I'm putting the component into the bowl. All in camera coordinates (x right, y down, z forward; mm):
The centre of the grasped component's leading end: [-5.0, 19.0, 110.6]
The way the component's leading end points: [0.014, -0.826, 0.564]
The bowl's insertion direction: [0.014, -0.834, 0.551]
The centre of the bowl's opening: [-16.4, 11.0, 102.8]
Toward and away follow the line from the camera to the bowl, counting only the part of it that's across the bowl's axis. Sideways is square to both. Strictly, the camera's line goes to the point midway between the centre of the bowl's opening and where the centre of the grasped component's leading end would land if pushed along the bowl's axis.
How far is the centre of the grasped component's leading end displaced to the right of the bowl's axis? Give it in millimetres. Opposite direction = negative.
12.6
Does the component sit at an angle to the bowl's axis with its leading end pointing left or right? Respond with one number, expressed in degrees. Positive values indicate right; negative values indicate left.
0
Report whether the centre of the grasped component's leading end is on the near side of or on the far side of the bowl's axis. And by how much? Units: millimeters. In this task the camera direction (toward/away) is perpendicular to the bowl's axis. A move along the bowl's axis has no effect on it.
Far side, 9.5 mm
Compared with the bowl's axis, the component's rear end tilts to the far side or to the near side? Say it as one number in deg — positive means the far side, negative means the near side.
-1
